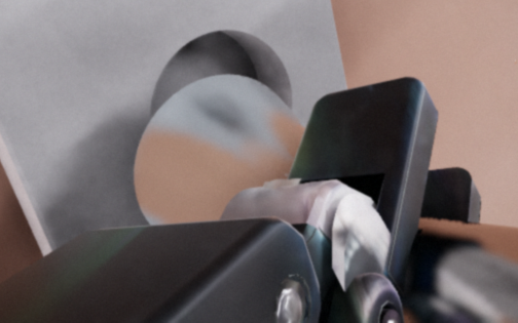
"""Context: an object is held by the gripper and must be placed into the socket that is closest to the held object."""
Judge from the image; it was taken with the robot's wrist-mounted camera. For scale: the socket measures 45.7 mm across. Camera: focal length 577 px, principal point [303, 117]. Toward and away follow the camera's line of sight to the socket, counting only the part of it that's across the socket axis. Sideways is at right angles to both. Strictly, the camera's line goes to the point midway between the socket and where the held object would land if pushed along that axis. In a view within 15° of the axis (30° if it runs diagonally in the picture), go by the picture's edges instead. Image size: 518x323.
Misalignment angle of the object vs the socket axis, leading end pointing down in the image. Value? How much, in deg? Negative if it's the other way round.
-2
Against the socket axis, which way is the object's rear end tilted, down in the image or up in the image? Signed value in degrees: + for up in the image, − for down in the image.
-2
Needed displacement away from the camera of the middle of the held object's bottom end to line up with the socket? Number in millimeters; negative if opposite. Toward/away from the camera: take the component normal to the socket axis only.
8.8
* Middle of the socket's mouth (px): [226, 110]
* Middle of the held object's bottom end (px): [221, 163]
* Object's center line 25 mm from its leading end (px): [277, 195]
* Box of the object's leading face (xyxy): [133, 74, 295, 248]
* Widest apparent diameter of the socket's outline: 160 px
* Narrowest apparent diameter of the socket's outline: 139 px
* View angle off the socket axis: 31°
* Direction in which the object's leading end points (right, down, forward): [-0.57, -0.21, 0.79]
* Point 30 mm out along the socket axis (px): [286, 131]
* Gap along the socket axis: 22.5 mm
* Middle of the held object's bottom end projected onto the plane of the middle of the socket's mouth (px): [182, 143]
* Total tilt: 2°
